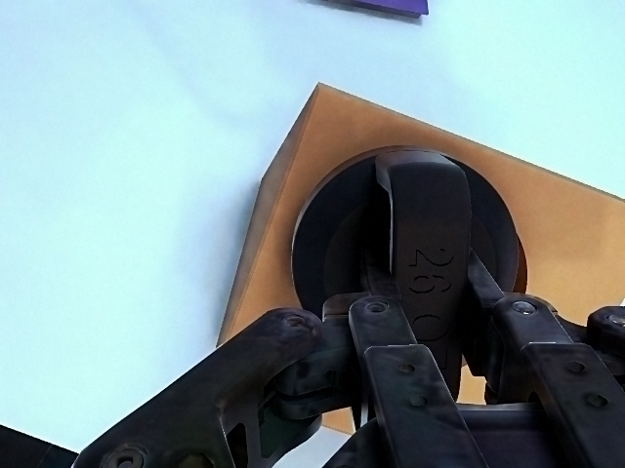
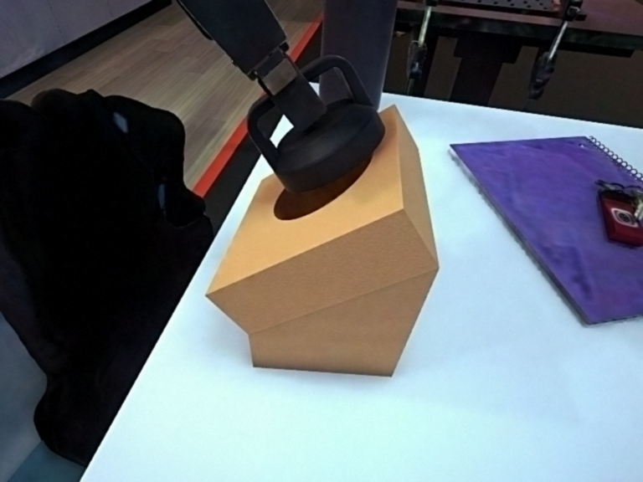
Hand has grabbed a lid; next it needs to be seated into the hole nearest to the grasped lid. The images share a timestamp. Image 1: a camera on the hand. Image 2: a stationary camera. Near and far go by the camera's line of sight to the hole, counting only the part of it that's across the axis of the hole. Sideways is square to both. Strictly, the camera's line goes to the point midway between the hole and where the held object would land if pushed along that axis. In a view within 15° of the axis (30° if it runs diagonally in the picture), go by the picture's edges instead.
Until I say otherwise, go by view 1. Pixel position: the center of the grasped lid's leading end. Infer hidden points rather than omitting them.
[398, 251]
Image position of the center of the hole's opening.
[423, 284]
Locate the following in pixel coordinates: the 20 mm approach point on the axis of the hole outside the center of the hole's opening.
[433, 307]
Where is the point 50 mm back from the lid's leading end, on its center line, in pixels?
[425, 303]
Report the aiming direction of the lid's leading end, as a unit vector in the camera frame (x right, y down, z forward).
[0.00, -0.25, 0.97]
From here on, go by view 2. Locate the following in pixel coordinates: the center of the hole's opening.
[321, 179]
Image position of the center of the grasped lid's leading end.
[332, 156]
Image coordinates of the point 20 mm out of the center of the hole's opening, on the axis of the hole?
[303, 154]
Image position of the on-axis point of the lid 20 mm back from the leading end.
[317, 130]
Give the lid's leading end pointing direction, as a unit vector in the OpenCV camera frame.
[0.51, 0.70, 0.49]
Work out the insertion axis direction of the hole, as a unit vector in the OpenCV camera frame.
[0.55, 0.69, 0.47]
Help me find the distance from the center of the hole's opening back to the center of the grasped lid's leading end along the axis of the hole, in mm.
4.5 mm
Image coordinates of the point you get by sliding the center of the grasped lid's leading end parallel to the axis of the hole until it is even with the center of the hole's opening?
[336, 161]
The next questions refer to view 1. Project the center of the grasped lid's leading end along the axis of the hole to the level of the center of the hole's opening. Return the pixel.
[396, 247]
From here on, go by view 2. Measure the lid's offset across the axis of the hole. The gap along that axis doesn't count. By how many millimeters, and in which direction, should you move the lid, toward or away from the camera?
10.3 mm toward the camera
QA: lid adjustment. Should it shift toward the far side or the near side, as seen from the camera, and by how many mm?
Near side, 10.3 mm
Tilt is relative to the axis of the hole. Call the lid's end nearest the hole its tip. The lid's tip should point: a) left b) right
b
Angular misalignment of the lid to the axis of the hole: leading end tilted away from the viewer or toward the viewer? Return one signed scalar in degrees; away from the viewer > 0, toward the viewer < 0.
+1
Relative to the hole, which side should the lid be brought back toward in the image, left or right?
Left
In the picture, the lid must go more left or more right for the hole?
More left
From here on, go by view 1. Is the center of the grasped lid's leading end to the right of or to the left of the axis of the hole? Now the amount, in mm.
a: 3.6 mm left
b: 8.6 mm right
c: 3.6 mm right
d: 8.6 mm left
a
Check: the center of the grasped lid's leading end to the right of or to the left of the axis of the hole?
left
